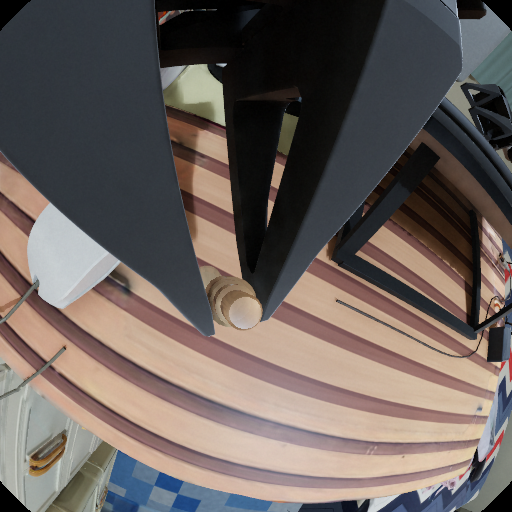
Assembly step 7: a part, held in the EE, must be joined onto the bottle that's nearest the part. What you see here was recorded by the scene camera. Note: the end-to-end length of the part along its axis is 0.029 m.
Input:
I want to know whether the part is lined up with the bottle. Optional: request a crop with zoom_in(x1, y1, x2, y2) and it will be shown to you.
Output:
zoom_in(170, 240, 290, 360)
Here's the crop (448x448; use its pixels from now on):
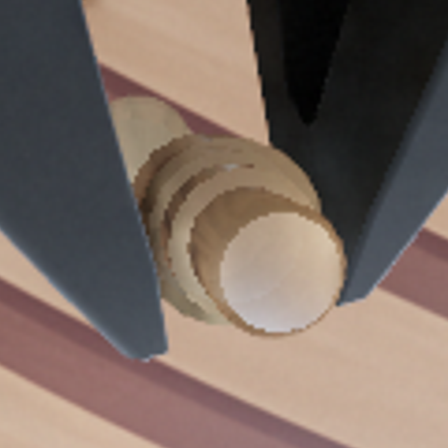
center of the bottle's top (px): [138, 148]
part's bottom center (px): [206, 212]
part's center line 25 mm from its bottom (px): [267, 260]
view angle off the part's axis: 10.6 degrees
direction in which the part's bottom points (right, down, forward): [-0.27, 0.05, 0.96]
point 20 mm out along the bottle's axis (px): [140, 99]
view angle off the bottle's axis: 10.3 degrees
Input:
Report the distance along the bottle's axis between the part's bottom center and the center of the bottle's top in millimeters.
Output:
Unclear when looking along the axis: about 2 to 13 mm. A look from the side would settle it.
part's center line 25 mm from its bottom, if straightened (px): [240, 167]
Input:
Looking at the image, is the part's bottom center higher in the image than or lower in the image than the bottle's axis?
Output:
lower
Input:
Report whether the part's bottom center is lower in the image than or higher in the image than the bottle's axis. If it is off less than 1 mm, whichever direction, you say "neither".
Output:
lower
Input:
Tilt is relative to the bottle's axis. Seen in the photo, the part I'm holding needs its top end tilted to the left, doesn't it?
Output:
Yes
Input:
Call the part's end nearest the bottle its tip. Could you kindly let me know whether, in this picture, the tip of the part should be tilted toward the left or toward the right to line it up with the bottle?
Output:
The tip should be tilted toward the right.
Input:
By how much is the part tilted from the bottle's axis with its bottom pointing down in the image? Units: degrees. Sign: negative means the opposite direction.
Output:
-12.7
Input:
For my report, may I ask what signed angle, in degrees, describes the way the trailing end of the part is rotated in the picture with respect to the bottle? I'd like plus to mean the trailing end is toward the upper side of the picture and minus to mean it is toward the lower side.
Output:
-12.7°
